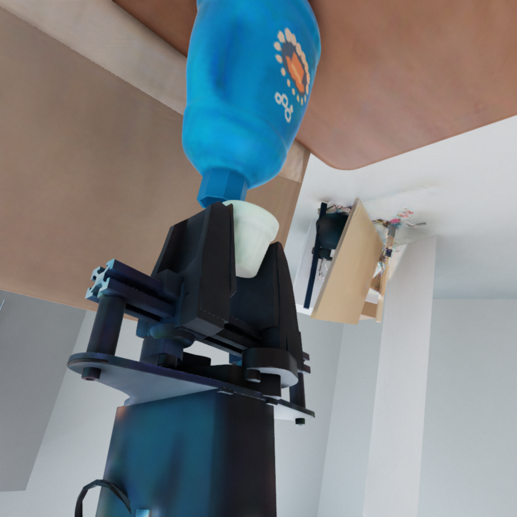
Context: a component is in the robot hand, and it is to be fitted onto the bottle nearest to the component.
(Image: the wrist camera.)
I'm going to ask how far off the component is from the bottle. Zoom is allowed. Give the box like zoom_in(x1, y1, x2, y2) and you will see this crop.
zoom_in(160, 100, 360, 300)
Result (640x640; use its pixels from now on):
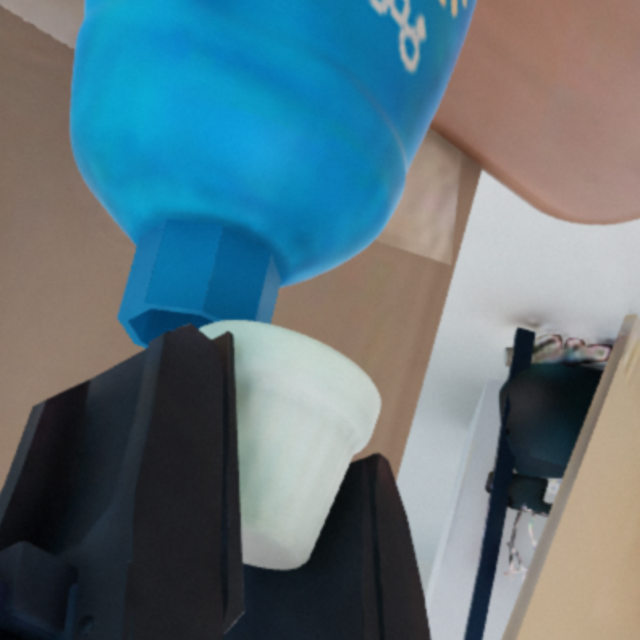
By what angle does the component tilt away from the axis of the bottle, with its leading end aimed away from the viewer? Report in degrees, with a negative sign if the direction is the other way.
1
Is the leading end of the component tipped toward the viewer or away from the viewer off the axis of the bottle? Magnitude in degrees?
away, 1°
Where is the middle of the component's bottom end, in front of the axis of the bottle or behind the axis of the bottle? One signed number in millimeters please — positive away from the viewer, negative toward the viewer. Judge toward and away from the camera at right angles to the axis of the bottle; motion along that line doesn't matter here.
-11.5
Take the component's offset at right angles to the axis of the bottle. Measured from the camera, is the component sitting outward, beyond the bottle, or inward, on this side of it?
Inward
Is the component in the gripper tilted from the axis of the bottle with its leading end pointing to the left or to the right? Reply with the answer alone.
right
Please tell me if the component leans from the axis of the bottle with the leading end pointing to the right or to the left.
right
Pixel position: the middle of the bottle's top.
[190, 339]
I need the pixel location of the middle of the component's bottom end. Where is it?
[287, 371]
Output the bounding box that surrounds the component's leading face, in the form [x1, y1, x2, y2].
[192, 316, 383, 419]
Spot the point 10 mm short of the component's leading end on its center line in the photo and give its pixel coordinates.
[262, 440]
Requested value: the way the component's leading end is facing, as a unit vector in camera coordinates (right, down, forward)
[0.31, -0.90, 0.30]
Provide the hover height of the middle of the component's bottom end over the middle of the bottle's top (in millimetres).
5.7 mm
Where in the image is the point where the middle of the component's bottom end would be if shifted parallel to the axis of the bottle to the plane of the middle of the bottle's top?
[296, 331]
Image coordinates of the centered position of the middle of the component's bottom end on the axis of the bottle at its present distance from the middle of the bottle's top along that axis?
[180, 376]
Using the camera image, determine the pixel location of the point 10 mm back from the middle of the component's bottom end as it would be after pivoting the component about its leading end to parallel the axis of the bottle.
[270, 443]
